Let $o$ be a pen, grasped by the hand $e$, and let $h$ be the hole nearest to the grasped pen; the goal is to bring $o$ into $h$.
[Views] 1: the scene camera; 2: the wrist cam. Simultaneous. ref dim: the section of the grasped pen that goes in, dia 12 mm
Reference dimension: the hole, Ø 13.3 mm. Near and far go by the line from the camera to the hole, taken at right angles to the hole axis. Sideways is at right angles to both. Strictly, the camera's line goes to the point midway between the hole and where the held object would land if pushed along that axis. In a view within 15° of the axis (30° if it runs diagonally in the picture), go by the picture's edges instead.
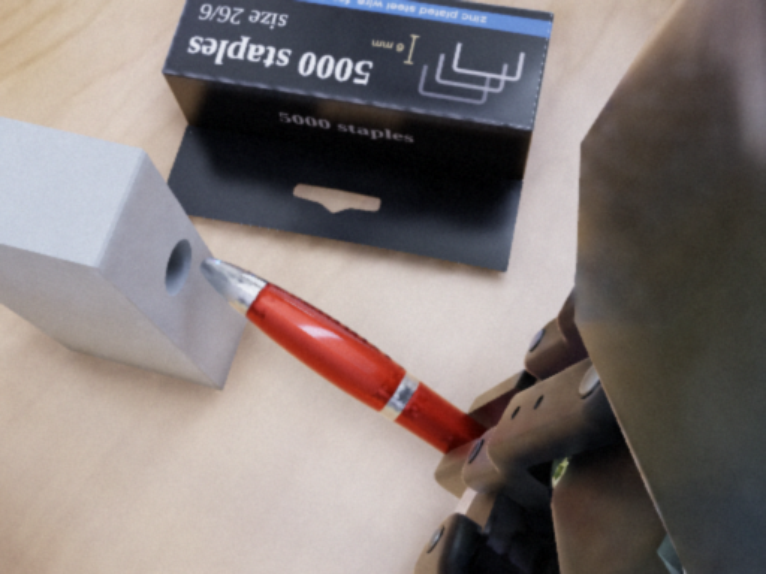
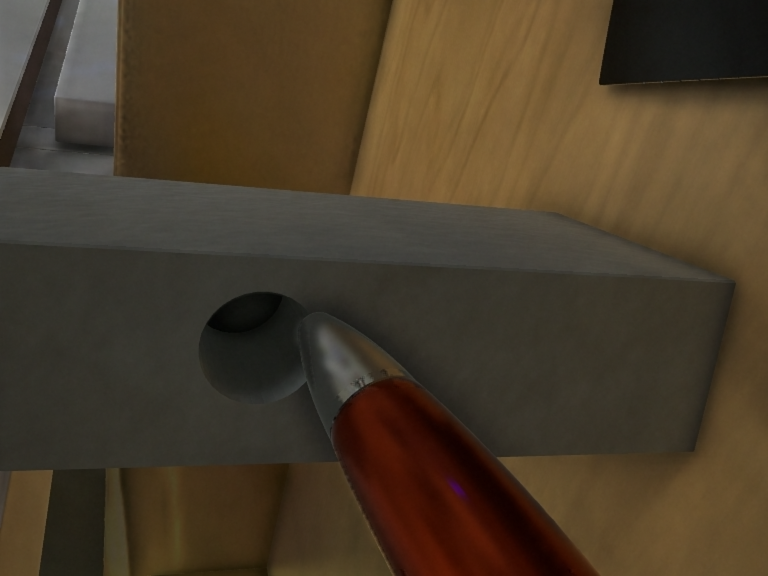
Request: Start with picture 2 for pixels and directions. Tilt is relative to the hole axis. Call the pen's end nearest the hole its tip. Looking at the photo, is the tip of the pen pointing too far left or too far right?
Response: It's pointing too far left.
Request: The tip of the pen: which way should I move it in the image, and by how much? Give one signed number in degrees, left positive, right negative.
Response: -4°
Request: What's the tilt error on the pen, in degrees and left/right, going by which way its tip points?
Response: 4° left
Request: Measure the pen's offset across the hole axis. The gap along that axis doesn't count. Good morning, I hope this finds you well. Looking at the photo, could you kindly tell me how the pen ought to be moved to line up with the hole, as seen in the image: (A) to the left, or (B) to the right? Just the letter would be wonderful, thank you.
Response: A
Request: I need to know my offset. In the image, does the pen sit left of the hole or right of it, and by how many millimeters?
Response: Right of it, 6.2 mm
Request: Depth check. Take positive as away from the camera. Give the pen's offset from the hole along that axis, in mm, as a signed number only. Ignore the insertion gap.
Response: -1.0
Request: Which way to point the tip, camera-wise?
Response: Away from the camera.
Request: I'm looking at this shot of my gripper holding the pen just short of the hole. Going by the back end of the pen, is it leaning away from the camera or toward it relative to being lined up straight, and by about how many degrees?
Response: Away from the camera, 22°
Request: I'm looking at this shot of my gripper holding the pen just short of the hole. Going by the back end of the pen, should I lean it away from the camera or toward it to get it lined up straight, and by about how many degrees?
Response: Toward the camera, 22°
